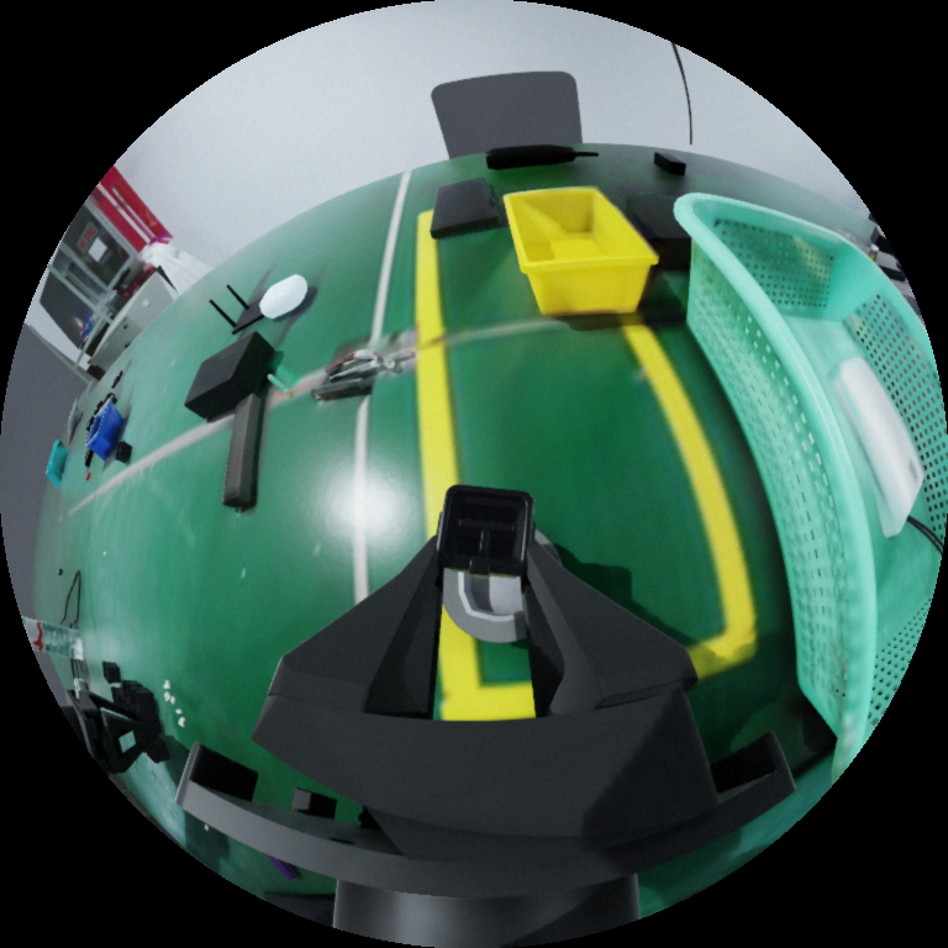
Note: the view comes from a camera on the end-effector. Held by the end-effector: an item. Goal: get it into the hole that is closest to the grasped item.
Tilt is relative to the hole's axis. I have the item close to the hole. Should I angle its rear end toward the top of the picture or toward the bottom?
Bottom
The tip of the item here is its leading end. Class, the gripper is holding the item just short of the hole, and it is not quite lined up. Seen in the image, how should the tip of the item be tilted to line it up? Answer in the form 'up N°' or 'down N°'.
up 3°
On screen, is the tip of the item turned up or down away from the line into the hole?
down
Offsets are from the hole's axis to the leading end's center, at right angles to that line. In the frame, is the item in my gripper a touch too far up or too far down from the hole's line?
up
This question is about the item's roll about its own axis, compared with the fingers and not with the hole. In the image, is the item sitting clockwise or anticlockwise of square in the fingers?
clockwise
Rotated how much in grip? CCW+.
-9°
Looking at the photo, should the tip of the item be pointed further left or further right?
It should be pointed further right.
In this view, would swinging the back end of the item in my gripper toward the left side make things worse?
No
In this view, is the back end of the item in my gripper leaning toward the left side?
No
